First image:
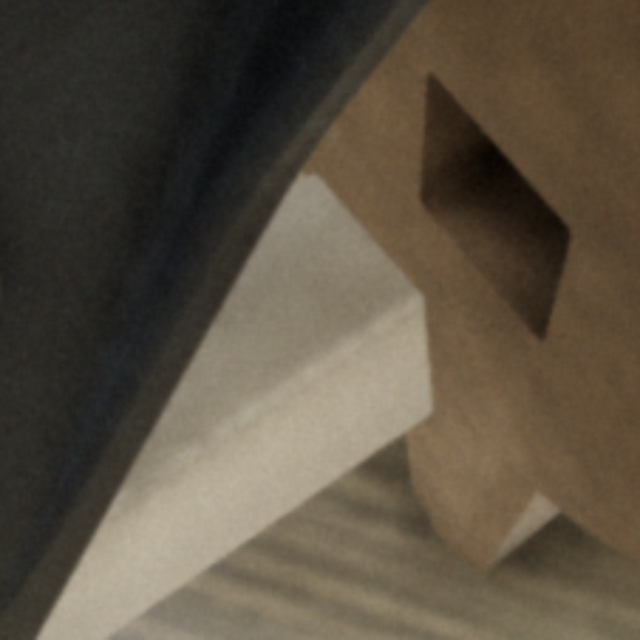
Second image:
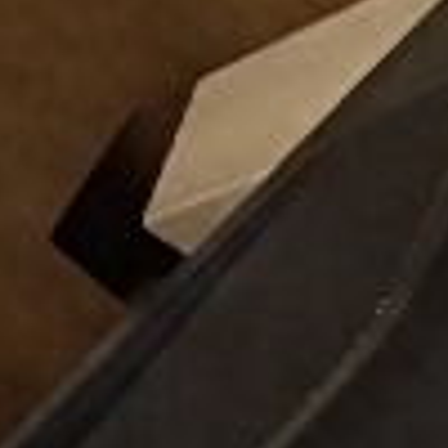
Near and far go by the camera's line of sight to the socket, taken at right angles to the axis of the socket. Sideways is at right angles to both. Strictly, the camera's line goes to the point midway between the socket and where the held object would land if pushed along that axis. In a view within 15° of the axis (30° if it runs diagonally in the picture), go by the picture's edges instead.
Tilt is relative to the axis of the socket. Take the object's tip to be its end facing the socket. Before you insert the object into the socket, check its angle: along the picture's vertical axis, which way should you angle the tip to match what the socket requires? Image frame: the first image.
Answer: Up
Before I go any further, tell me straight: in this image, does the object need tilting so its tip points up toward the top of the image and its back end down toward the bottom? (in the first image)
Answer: Yes
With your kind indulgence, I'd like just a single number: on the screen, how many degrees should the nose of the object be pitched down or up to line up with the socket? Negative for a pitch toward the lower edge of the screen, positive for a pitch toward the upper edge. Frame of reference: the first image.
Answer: +4°
